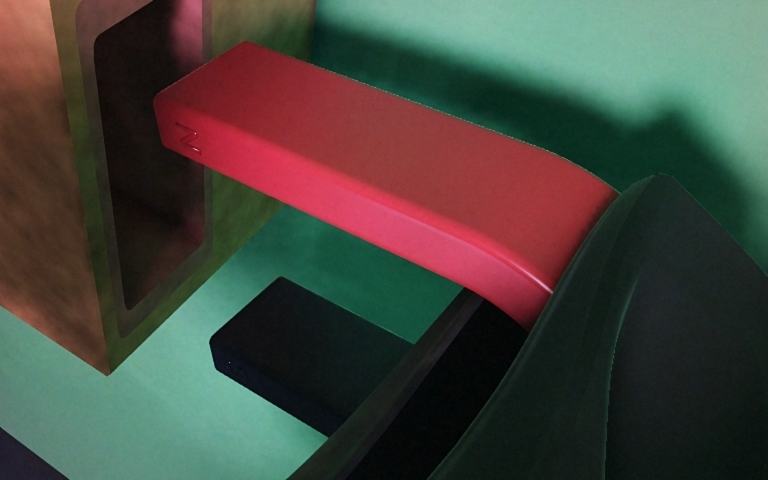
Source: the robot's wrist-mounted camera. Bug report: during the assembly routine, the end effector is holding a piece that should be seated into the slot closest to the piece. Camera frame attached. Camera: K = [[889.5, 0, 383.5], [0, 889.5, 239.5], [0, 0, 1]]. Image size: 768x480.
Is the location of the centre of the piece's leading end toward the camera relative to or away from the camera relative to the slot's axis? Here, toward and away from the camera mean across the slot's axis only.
Away
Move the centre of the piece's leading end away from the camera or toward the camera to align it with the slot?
Toward
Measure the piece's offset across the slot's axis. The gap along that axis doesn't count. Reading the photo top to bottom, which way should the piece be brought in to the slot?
Toward the top
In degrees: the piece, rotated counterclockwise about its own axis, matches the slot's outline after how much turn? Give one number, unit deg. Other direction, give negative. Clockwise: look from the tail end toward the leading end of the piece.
1
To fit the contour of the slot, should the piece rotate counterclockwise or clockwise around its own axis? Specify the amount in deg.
1 deg counterclockwise
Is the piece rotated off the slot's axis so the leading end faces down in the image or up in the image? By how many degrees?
3 deg down
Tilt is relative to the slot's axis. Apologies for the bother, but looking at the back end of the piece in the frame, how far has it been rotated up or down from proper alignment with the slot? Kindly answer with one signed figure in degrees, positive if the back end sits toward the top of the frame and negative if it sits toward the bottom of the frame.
+3°
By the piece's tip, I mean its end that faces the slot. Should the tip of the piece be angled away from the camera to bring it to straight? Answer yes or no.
no
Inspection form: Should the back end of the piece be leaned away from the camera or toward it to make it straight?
The back end should be leaned 12° away from the camera.
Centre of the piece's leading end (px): [227, 218]
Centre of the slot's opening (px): [159, 160]
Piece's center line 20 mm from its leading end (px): [320, 264]
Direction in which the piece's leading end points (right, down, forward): [-0.81, -0.37, 0.45]
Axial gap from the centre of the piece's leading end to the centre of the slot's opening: 11.4 mm
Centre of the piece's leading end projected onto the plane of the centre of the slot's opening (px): [174, 187]
